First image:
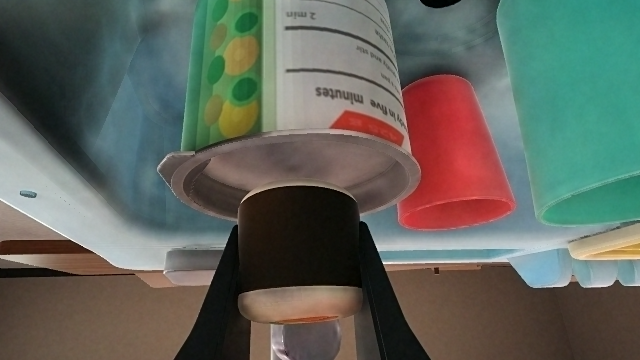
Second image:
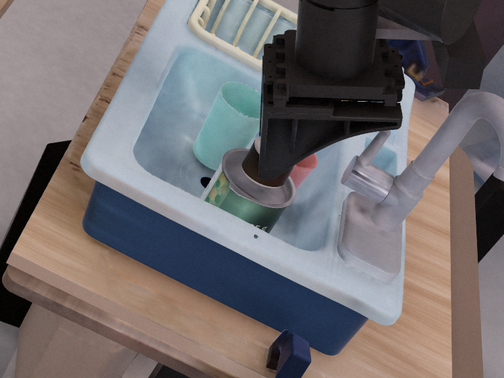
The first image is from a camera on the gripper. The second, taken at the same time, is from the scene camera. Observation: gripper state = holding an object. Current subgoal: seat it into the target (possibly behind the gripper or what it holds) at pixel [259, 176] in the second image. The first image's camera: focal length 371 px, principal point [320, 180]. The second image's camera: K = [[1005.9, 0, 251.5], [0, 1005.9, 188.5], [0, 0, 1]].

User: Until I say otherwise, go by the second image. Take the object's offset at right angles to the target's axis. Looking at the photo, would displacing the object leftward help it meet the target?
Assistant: Yes

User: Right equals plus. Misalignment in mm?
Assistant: 2 mm

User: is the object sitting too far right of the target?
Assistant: yes

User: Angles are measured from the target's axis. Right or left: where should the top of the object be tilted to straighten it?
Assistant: right

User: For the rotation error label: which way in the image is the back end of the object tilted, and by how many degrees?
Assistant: Left, 2°
